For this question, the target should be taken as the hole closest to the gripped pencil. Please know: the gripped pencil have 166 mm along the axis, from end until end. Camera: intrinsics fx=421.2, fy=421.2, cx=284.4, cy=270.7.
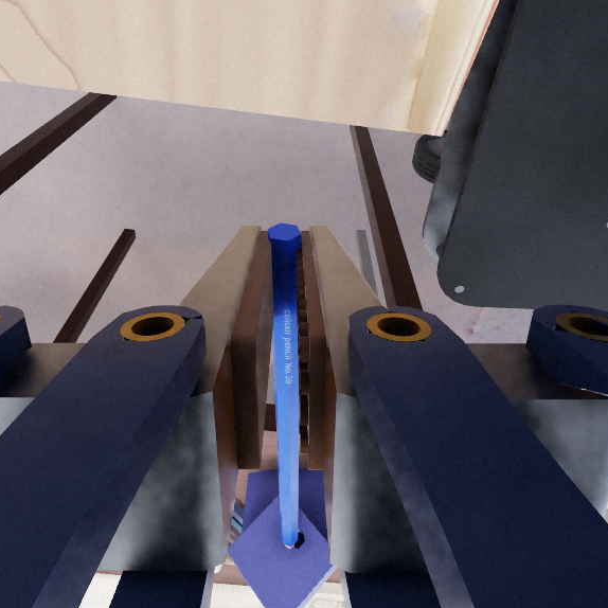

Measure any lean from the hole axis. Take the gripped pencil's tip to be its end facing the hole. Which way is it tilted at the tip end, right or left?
left

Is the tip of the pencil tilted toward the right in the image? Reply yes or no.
no

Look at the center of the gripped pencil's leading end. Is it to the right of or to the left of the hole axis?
Left

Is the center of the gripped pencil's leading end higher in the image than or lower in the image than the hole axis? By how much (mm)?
4.2 mm lower

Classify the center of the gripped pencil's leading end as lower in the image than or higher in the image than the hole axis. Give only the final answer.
Lower

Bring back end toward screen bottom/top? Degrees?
Toward screen bottom, 15°

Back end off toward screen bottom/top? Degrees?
Toward screen top, 15°

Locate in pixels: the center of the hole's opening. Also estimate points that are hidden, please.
[295, 537]

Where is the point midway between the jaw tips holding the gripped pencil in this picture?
[285, 272]

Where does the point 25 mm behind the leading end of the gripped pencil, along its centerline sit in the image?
[289, 524]

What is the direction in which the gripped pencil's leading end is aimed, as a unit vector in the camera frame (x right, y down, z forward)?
[0.01, 0.80, 0.60]

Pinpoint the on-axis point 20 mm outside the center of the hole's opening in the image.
[289, 532]

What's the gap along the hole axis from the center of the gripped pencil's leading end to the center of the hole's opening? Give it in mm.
Unclear from nearly end-on: about 0 to 20 mm. A look from the side would settle it.

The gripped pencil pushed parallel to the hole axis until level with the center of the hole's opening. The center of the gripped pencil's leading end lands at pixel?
[290, 548]

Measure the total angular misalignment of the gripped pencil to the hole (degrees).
17
